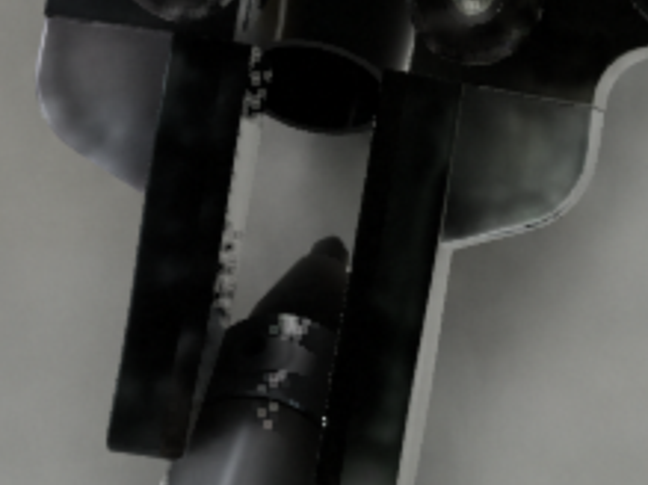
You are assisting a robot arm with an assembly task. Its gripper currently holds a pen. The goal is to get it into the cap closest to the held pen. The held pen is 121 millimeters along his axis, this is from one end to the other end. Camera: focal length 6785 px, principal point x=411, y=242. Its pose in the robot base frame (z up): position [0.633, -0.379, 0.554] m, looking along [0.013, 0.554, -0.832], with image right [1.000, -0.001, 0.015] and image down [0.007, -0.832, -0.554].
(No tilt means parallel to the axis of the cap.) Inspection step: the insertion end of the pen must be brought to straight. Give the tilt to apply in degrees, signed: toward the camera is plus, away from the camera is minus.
22°
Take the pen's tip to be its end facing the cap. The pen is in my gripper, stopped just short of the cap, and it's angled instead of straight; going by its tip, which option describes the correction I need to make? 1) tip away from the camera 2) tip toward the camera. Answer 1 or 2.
2
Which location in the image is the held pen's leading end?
x=334, y=240
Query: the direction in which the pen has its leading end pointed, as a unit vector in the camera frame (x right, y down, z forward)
[0.18, -0.55, 0.81]
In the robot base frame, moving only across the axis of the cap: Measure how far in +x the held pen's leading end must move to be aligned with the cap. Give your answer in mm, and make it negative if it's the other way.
-5.2
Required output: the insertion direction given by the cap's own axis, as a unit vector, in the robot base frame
[0.19, 0.98, 0.02]
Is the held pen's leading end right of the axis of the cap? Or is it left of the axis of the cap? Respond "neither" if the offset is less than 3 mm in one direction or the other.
right
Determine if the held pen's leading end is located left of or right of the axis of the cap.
right
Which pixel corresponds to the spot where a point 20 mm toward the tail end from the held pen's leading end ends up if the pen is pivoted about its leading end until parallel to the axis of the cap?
x=291, y=418
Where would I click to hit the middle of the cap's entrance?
x=315, y=87
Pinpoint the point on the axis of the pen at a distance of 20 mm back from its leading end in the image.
x=293, y=360
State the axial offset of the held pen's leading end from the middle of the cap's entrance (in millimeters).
16.6 mm
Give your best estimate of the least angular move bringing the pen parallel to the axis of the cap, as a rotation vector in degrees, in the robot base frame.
[22, -4, 0]
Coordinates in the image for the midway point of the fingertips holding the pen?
x=260, y=472
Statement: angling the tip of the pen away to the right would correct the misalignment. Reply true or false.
false
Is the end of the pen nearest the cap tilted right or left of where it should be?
right
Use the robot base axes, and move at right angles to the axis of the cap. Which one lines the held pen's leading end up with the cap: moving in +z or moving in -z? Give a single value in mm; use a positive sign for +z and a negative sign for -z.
0.0
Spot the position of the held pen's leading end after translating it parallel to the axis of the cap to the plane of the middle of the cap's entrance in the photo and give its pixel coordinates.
x=369, y=96
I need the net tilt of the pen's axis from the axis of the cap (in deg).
23°
